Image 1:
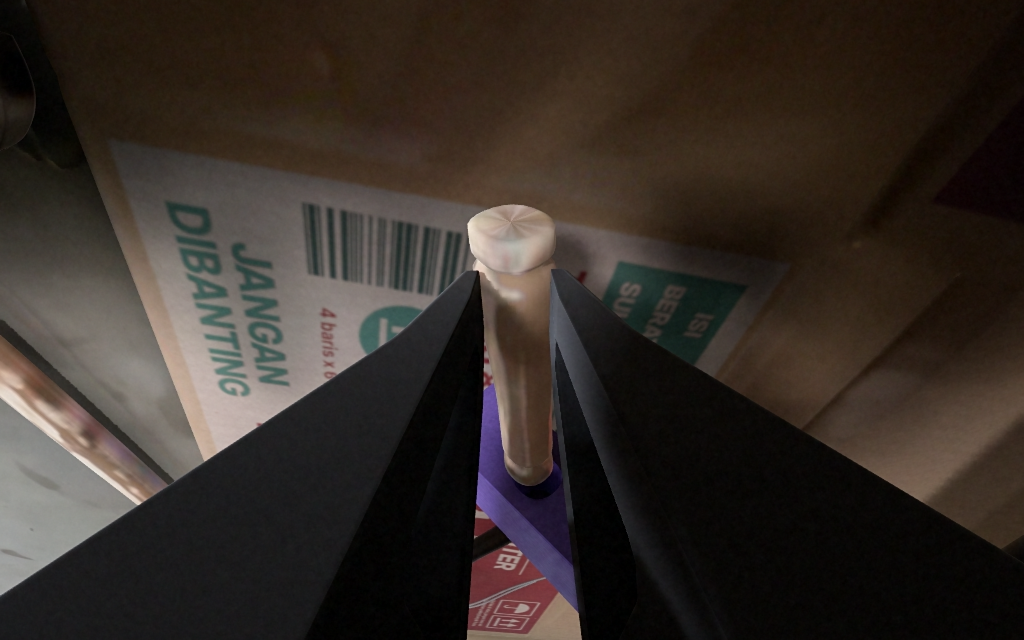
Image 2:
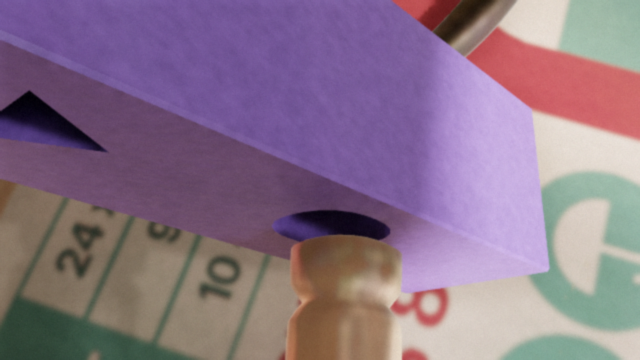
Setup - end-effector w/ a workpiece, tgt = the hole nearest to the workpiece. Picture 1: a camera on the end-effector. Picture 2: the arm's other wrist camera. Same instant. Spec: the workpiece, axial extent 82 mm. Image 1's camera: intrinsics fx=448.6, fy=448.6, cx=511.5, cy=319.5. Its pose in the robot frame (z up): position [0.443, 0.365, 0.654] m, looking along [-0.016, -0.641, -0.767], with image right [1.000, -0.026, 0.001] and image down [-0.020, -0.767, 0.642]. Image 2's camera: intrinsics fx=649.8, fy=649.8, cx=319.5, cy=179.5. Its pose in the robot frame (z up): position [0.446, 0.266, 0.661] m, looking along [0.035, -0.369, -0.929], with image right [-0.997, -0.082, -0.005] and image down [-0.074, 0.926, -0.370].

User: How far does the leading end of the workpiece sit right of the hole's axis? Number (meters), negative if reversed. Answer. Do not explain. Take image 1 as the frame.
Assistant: -0.0020
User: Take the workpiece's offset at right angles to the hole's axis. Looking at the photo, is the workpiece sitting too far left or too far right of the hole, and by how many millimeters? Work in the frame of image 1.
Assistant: Too far left, 2.0 mm
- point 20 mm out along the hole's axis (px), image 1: (532, 435)
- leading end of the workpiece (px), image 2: (347, 249)
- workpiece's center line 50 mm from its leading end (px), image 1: (519, 345)
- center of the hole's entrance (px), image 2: (331, 229)
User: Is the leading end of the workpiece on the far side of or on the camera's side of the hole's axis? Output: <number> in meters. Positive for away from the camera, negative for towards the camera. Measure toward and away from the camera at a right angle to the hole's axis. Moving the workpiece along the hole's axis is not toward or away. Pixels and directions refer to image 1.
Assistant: 0.0027
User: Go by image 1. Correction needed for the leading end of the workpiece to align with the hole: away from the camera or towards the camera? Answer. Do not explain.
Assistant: towards
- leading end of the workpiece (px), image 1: (528, 464)
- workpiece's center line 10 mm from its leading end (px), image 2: (345, 325)
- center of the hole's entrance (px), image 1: (536, 474)
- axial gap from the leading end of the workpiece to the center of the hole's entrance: 0.0019 m
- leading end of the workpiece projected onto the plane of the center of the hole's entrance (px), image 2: (347, 235)
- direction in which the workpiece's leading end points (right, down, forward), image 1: [0.07, 0.76, 0.64]
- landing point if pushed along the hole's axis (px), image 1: (529, 467)
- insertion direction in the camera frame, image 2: [0.02, -0.93, 0.37]
